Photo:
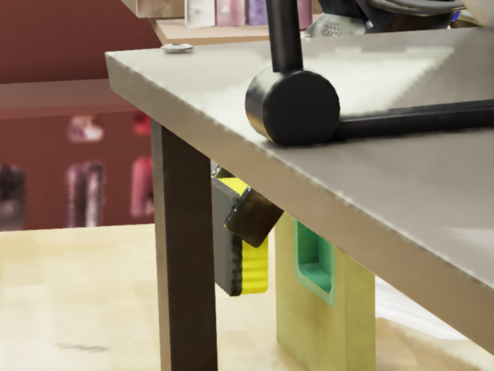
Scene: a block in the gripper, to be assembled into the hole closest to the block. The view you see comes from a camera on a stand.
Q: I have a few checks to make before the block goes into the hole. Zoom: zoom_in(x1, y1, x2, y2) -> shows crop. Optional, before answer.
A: zoom_in(140, 131, 380, 371)
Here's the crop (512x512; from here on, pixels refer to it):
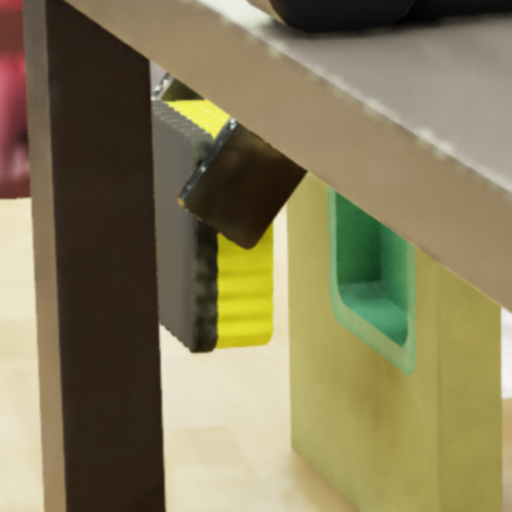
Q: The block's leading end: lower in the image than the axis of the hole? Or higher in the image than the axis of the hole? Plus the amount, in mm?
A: higher, 2.5 mm
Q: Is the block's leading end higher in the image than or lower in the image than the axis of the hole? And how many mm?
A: higher, 2.5 mm
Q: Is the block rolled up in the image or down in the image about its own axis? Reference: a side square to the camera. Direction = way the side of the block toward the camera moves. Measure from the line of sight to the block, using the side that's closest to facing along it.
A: down
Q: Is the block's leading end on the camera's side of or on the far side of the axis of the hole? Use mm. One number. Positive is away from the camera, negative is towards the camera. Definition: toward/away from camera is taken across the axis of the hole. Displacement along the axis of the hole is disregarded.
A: 1.1
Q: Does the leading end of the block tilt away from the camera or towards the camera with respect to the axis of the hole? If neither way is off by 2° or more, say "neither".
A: neither
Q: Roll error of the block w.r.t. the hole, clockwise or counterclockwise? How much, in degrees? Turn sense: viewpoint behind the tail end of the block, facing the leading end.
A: clockwise, 0.1°
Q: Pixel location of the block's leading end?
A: (243,219)
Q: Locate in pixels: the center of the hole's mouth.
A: (370,219)
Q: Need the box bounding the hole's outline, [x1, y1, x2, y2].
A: [333, 91, 407, 352]
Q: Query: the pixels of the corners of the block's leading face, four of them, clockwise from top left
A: (212,95), (275,136), (274,349), (212,297)
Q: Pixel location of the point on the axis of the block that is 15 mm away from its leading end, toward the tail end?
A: (182,223)
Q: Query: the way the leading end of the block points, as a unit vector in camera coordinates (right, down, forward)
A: [0.96, -0.05, 0.28]
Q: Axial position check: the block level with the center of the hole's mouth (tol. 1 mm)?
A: no
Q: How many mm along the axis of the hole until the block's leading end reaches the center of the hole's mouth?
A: 31.1 mm
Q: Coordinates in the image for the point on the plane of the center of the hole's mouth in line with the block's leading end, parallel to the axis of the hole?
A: (367,208)
